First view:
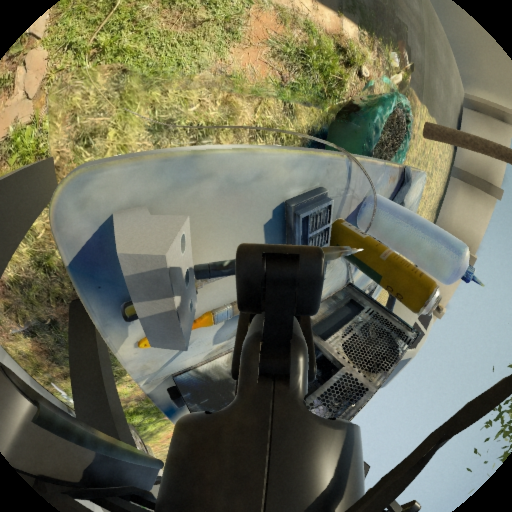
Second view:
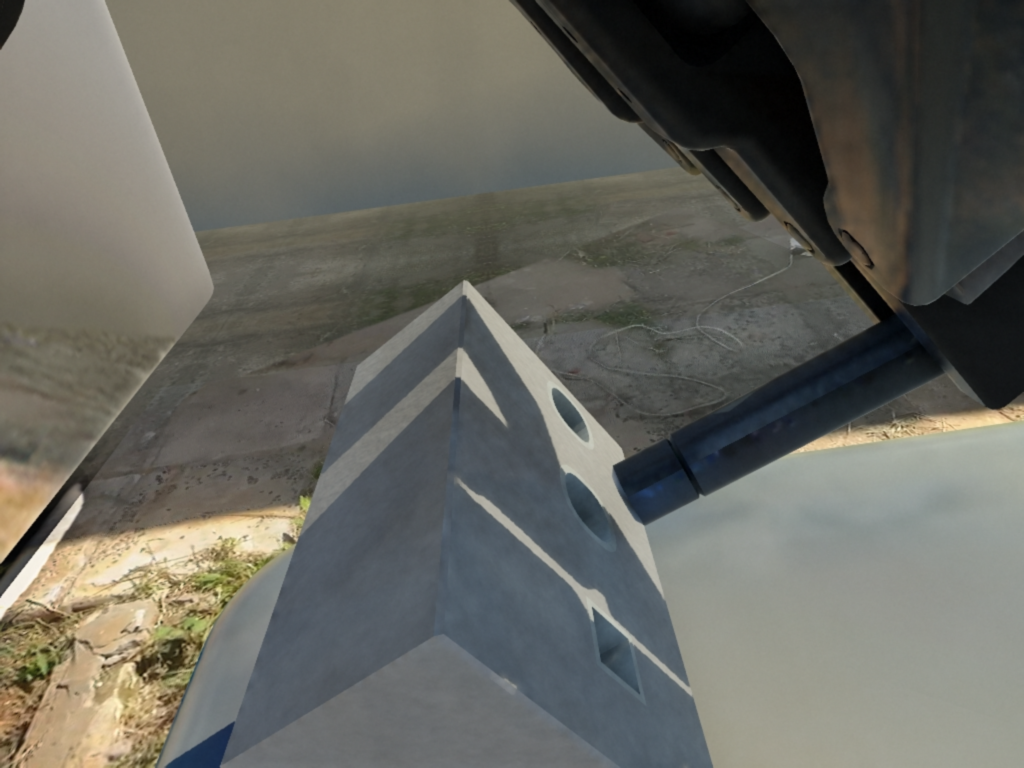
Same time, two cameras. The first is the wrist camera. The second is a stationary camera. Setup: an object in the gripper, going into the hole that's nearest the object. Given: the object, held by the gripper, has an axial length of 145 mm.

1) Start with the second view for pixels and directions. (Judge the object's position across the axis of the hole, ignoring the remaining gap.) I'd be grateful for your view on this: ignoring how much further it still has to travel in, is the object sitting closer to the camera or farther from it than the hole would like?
farther

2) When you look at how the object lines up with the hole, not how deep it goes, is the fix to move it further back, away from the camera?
No

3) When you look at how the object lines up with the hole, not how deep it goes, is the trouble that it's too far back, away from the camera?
Yes

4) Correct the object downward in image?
No

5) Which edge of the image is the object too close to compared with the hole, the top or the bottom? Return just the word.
bottom

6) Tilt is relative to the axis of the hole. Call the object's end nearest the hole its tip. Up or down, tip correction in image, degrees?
Down 4.3°

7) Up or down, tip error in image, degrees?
Up 4.3°

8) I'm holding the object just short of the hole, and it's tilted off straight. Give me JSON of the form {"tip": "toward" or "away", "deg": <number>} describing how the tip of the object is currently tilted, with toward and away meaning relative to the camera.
{"tip": "toward", "deg": 10.4}
